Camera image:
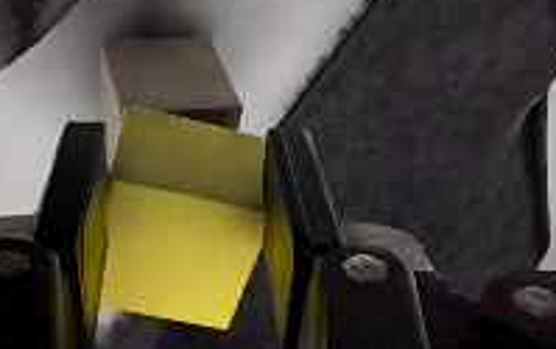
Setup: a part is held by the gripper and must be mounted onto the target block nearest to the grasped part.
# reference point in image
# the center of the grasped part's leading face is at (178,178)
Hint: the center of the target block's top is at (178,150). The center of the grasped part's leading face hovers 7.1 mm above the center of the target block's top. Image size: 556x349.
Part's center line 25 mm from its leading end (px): (178,249)
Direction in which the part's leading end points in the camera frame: [-0.04, -0.55, 0.83]
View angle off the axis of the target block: 42 degrees
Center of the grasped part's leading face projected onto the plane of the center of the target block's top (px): (170,157)

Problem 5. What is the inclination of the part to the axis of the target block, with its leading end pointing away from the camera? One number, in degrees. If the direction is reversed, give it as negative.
+15

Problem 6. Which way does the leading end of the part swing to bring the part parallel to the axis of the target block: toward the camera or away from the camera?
Toward

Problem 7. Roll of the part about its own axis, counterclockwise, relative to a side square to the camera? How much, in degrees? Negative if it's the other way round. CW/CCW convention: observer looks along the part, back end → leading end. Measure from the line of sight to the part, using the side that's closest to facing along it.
-15

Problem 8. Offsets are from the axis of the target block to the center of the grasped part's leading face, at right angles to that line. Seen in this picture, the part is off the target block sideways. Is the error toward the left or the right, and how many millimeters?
Toward the left, 2.3 mm

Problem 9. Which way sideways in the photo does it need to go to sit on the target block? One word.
right

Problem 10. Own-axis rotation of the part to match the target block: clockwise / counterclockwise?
Counterclockwise

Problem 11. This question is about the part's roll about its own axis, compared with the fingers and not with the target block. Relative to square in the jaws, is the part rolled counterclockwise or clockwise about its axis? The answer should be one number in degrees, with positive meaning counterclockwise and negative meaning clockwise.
-15
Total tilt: 18 degrees
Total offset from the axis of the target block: 2.5 mm
